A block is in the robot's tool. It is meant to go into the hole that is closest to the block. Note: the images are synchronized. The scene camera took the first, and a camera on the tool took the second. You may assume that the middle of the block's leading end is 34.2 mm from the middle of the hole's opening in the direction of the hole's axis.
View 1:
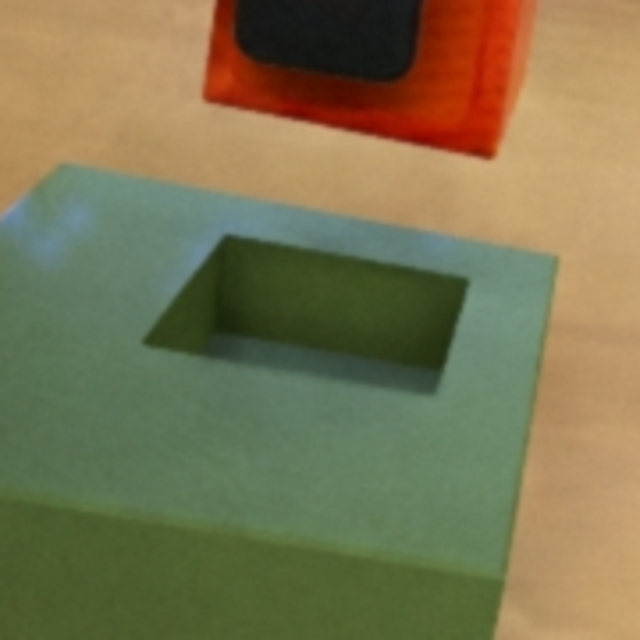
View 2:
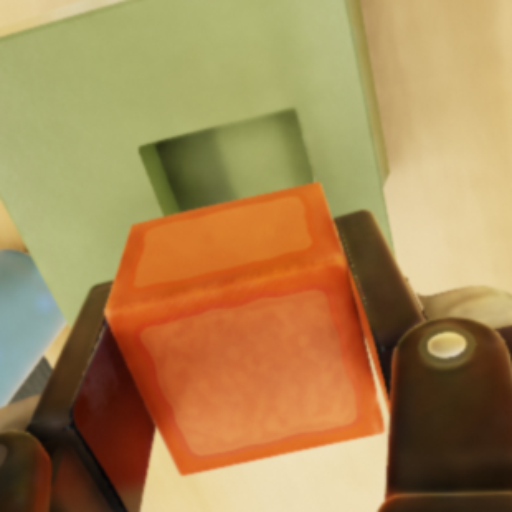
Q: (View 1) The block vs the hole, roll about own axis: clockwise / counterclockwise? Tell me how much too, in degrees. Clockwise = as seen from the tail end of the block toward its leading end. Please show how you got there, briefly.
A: Across its leading end, its midline runs from (241, 63) to (510, 119)
Matched to the hole, that would run from (240, 64) to (511, 119)
So it's rolled about 1° clockwise
Answer: 1° clockwise
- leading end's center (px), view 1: (377, 92)
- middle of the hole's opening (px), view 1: (320, 308)
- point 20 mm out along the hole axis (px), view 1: (337, 184)
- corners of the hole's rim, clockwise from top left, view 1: (221, 232), (470, 278), (435, 397), (139, 345)
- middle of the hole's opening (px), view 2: (239, 199)
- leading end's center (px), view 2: (250, 282)
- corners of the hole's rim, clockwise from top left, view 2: (136, 146), (296, 103), (331, 247), (190, 282)
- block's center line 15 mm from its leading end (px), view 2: (251, 327)
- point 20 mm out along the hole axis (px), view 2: (238, 236)
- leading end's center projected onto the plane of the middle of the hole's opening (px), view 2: (248, 210)
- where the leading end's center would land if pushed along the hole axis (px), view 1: (346, 308)
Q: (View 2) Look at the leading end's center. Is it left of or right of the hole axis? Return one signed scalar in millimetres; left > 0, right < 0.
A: -2.3
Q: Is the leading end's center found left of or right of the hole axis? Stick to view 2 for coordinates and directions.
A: right
